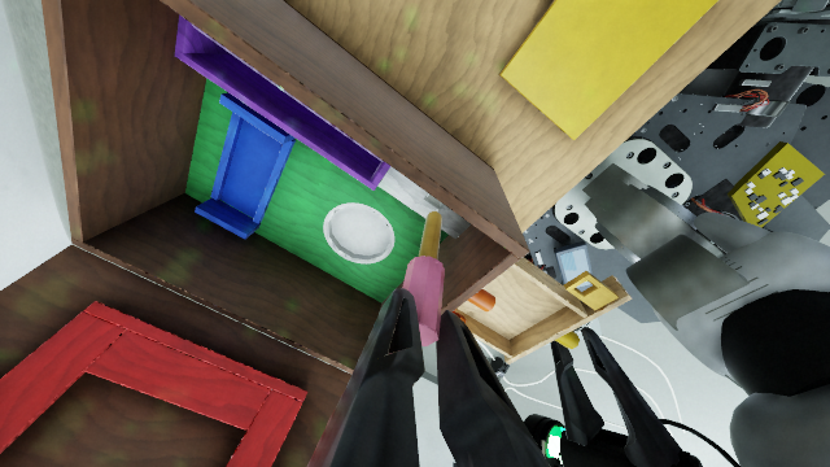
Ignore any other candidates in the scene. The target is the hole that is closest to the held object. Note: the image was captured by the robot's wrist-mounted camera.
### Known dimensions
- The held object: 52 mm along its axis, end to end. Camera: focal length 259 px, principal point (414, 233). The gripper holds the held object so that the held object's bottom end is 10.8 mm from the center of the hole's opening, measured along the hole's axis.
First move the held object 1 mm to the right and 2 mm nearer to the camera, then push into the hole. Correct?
Not yet. Tilt the held object's rear end 2 deg to the right and 8 deg nearer to the camera, pivoting on its leading end. Then make that move, and push it straight in.
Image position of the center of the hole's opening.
(438, 197)
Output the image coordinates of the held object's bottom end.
(435, 213)
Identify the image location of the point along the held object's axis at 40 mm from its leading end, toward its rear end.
(421, 295)
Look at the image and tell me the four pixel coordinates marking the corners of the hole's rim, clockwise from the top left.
(436, 184), (451, 195), (439, 209), (424, 198)
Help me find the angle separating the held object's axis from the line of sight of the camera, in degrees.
36 deg
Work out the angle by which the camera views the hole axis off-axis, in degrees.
25 deg
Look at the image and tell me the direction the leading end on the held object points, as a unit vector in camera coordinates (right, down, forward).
[0.15, -0.64, 0.75]
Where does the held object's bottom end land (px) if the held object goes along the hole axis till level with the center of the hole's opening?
(436, 202)
